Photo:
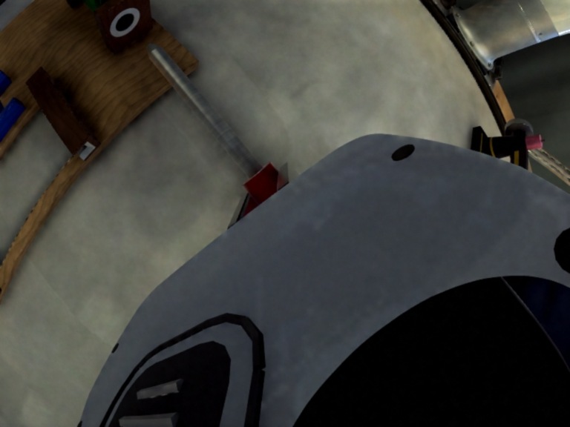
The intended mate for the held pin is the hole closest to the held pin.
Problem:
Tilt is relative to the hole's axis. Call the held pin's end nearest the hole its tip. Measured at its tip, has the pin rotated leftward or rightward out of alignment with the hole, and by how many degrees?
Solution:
Rightward, 4°
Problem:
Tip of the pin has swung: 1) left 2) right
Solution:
2
